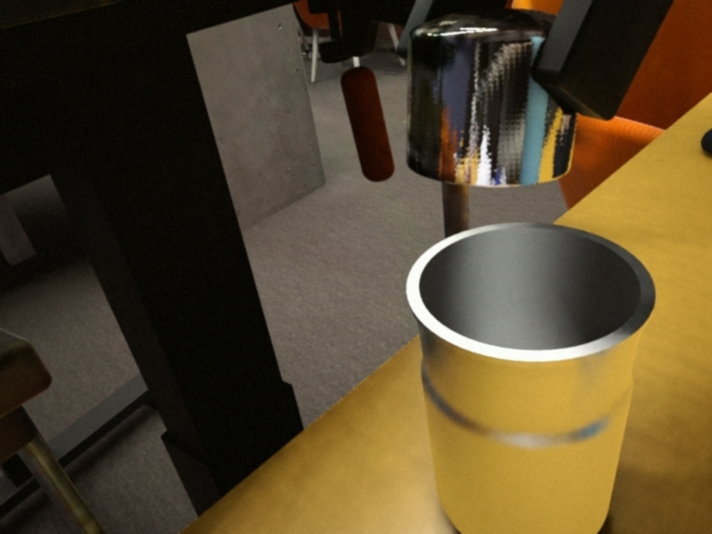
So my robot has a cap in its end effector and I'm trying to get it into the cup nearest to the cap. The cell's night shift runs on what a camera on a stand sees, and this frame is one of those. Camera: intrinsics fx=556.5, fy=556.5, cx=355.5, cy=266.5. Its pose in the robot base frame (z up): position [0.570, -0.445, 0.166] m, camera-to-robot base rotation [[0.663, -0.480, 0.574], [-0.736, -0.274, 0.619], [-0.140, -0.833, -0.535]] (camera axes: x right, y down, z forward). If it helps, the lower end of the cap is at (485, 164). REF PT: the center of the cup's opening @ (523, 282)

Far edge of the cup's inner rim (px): (521, 230)
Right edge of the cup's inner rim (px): (638, 284)
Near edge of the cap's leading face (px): (484, 187)
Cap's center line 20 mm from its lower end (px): (493, 75)
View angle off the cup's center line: 55°
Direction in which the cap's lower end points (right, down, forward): [0.02, 0.90, 0.43]
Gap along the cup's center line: 28.1 mm
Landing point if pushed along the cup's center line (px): (487, 264)
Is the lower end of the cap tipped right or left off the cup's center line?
Left
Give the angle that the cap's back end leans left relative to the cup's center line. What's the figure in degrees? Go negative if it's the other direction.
-5
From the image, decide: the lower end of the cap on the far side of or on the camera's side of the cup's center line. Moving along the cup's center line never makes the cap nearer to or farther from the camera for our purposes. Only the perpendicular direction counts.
Far side
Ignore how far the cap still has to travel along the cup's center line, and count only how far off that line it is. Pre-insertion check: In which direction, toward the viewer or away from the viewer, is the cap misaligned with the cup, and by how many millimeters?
Away from the viewer, 8.4 mm
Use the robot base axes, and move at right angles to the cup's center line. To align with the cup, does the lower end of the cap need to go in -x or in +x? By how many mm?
3.0 mm -x
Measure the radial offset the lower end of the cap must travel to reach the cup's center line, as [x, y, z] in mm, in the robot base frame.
[-3.0, -11.9, 0.0]
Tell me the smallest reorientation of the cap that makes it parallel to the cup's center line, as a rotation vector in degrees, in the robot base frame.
[0, -10, 0]
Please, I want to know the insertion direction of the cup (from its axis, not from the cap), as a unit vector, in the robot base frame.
[0.00, 0.00, -1.00]
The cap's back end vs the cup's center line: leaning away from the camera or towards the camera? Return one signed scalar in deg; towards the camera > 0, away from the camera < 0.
-9
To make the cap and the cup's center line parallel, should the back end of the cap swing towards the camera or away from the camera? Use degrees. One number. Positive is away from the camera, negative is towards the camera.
-9
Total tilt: 10°
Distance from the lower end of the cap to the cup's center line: 12.3 mm
